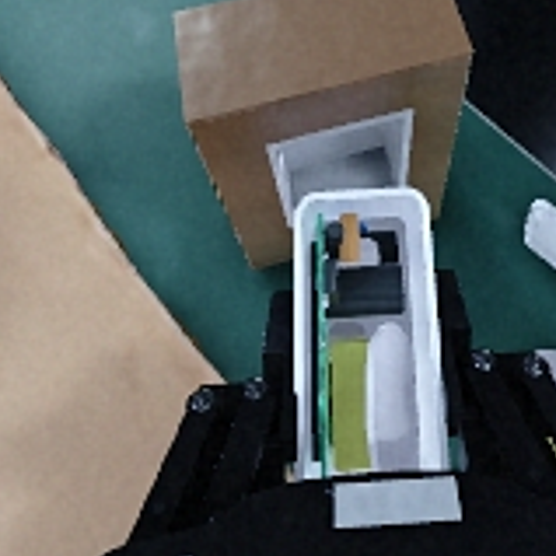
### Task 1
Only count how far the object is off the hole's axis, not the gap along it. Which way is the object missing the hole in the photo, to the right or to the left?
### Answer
It's missing it to the right.
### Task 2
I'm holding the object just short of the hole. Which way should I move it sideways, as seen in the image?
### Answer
Left.
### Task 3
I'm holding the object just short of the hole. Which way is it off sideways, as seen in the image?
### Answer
Right.
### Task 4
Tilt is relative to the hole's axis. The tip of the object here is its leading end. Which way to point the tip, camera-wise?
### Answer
Away from the camera.
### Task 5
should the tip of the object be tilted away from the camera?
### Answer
yes
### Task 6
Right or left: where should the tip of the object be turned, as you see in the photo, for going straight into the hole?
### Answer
left
